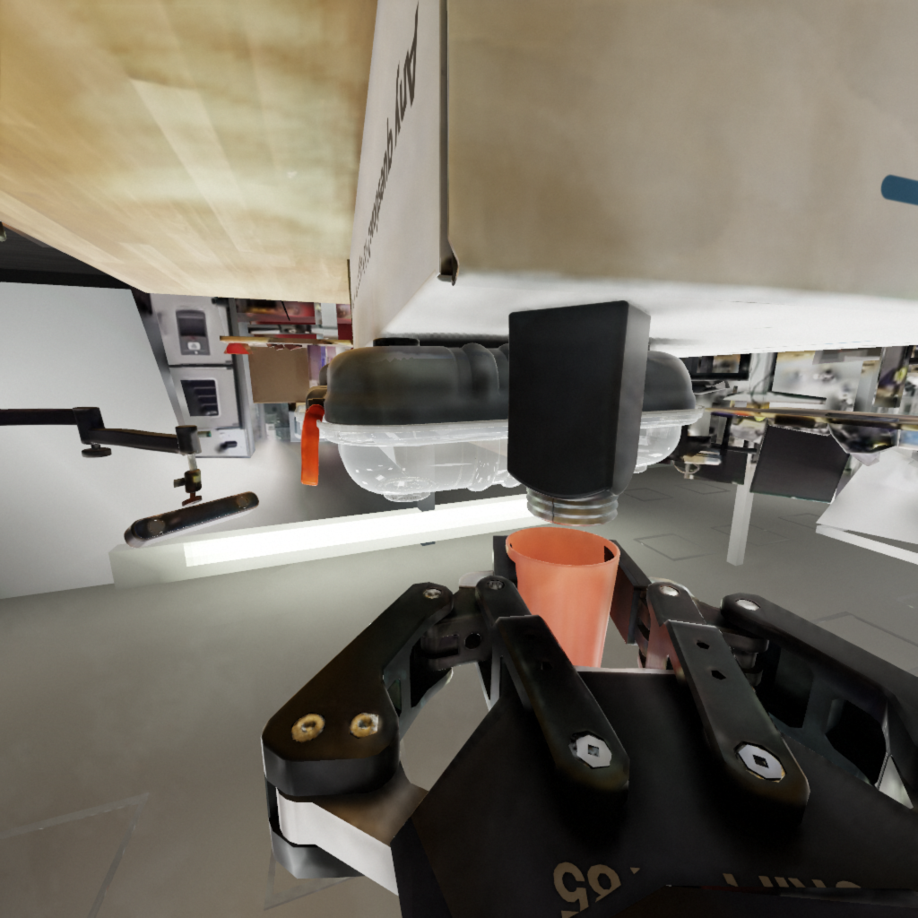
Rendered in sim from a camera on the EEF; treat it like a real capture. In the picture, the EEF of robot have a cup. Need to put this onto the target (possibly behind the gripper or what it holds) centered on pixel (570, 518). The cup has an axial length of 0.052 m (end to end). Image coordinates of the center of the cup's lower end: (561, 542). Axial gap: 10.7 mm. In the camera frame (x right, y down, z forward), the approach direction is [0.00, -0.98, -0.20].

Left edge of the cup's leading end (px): (505, 537)
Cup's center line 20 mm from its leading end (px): (559, 594)
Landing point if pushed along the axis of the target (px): (562, 515)
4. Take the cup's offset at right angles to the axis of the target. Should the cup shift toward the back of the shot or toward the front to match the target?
Toward the front
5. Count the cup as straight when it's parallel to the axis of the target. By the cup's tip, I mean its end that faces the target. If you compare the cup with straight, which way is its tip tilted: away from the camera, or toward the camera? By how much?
Away from the camera, 4.2 degrees
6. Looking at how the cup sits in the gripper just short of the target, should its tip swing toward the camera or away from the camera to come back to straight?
Its tip should swing 4.2° toward the camera.
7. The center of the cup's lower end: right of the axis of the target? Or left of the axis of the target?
Left
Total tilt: 4.3 degrees
